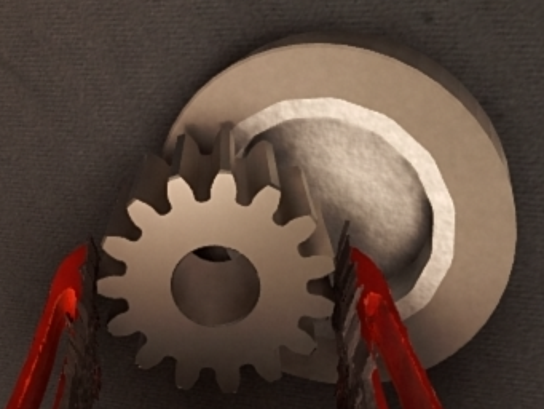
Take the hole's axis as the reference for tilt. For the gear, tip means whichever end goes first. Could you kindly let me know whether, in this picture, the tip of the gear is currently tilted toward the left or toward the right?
The tip is tilted toward the left.
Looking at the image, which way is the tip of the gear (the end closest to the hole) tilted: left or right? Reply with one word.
left
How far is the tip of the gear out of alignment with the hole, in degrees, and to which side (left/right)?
16 degrees, left
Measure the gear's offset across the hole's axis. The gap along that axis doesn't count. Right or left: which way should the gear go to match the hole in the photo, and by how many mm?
Right, 20.1 mm
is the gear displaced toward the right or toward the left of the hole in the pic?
toward the left
